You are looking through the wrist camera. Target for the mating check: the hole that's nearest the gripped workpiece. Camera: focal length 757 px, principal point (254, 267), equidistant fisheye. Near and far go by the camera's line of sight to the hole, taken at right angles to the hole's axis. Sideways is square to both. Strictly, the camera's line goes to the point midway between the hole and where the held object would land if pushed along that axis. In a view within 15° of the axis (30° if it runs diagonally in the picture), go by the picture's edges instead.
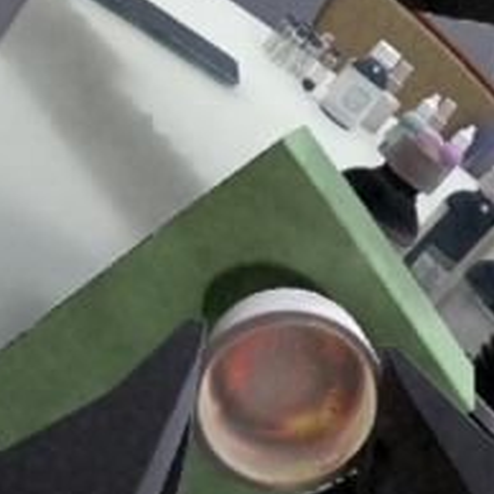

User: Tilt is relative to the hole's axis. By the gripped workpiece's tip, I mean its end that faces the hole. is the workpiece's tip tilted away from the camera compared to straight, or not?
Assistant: yes
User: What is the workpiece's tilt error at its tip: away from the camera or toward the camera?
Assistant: The tip is off by 10° away from the camera.
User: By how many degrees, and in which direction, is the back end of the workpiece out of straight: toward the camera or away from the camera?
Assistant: 10°, toward the camera
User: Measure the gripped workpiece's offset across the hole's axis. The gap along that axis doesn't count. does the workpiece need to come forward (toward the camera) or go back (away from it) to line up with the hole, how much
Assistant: back, 5.9 mm
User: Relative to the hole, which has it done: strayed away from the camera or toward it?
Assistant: toward
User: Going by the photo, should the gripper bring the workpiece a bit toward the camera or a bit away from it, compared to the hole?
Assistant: A bit away from the camera, 5.9 mm.
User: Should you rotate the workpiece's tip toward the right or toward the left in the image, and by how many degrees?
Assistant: Toward the right, 10°
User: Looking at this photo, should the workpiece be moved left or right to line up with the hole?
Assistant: It should be moved left.
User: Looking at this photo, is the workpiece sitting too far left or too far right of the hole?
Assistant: It's sitting too far right.
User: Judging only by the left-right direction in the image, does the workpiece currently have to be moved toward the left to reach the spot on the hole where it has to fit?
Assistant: Yes
